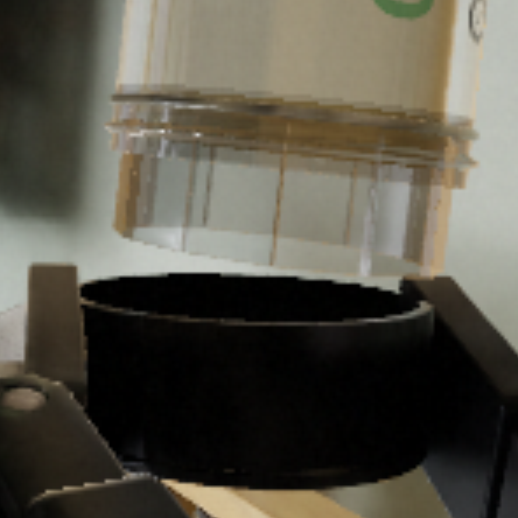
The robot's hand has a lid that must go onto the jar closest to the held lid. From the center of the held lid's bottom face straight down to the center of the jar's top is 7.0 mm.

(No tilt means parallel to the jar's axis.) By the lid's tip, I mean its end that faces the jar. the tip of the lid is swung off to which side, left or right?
left
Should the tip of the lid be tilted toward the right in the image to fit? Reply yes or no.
yes
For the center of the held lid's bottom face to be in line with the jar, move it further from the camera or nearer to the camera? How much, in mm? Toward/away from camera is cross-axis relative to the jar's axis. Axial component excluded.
Unclear from this view: somewhere between 18.0 mm nearer and 4.0 mm further. A closer look or another angle would help.
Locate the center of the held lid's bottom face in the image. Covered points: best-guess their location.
[243, 294]
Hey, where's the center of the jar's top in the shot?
[273, 250]
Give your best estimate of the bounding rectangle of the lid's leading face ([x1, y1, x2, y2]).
[64, 272, 433, 324]
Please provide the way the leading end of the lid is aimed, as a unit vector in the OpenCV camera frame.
[0.01, -1.00, -0.01]
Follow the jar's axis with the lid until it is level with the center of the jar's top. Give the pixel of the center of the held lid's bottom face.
[248, 244]
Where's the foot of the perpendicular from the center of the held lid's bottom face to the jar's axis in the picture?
[267, 301]
